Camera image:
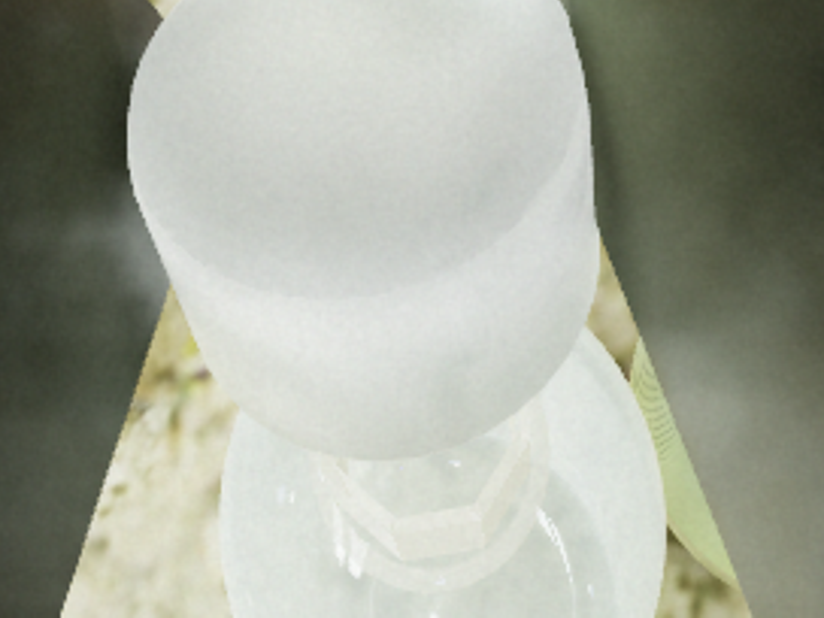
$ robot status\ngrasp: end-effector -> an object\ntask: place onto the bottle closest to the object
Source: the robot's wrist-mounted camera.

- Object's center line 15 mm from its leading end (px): (360, 111)
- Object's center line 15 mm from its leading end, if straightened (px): (372, 150)
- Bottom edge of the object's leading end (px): (383, 464)
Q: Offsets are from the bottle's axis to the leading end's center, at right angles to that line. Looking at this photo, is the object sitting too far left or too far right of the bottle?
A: It's sitting too far right.
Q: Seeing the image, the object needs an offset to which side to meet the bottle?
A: The left
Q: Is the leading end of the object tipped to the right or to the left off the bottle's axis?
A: Right
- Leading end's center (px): (390, 239)
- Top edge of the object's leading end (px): (396, 68)
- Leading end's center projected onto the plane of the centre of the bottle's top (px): (431, 435)
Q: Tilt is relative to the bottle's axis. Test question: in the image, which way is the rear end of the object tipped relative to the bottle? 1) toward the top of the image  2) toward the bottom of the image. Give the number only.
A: 1
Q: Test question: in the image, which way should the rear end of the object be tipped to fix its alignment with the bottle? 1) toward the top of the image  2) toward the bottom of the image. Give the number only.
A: 2
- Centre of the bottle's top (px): (420, 407)
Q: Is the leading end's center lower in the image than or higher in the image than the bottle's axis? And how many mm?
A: Lower, 2.7 mm
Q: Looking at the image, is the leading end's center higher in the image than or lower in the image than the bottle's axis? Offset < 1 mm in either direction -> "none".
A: Lower
